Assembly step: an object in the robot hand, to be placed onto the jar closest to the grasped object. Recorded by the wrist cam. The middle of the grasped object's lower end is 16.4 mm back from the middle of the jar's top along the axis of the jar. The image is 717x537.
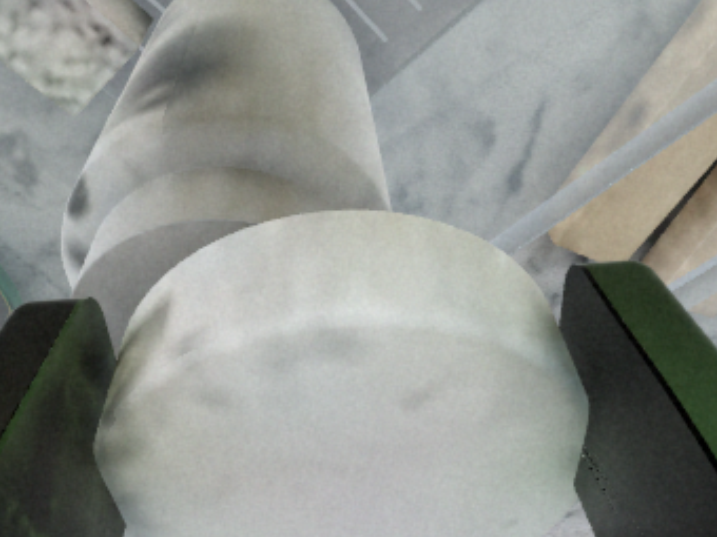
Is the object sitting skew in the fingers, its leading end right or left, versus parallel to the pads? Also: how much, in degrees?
left, 1°
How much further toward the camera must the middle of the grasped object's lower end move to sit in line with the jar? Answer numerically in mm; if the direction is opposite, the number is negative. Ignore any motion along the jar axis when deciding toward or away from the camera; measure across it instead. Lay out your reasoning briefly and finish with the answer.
Leading end at [343, 381], jar at [224, 344]
Gap along the axis ≈ 16.4 mm
Pushed straight on, it lands at [336, 286]
Its miss has a component of 59.8 px toward the camera
Scale that way ≈ 5.67 px/mm
Offset = 59.8 / 5.67 = 10.5 mm
=> -10.5
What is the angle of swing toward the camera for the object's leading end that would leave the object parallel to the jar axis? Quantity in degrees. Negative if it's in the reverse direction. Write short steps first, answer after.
Leading end at [343, 381]
10 mm back along its center line: [348, 460]
If it were straight, that would be at [348, 458]
The difference has a component of 2.5 px away from the camera
At about 6.44 px/mm, that's 2.5 / 6.44 = 0.4 mm
Its tail end leans asin(0.4 / 10) = 2° that way, so its leading end points toward the camera
=> -2
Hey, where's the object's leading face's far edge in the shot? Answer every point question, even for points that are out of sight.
[328, 500]
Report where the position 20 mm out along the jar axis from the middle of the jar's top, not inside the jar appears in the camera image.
[209, 470]
